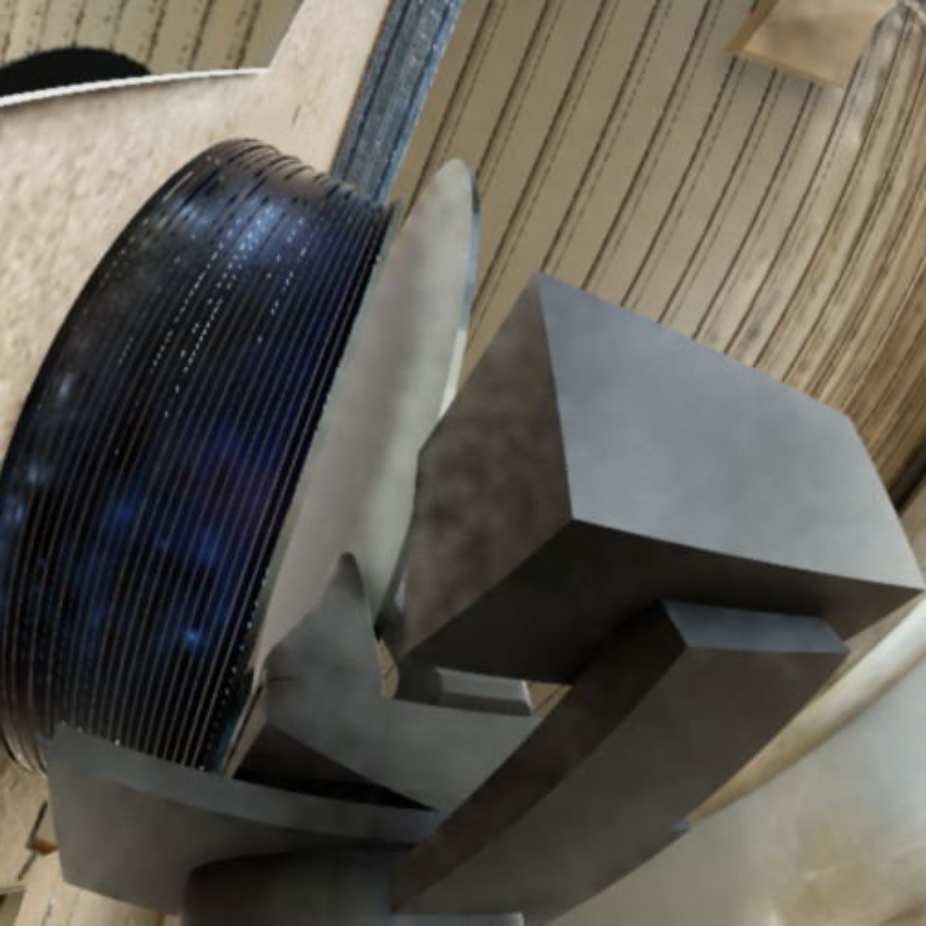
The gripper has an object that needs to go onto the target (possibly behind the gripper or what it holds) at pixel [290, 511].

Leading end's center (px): (331, 474)
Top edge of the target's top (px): (389, 232)
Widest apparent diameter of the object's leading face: 676 px
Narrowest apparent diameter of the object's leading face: 113 px
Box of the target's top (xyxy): [187, 196, 405, 830]
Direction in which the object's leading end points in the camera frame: [-0.93, -0.33, -0.14]
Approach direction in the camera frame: [-0.94, -0.34, -0.07]
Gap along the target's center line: 12.7 mm
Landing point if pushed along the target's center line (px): (306, 465)
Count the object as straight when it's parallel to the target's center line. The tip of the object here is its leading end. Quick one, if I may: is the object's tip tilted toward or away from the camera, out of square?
Toward
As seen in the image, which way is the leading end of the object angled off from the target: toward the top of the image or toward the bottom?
bottom
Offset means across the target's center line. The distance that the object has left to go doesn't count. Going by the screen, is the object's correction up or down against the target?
The correction is down on the screen.
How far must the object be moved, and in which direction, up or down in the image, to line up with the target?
23.4 mm down
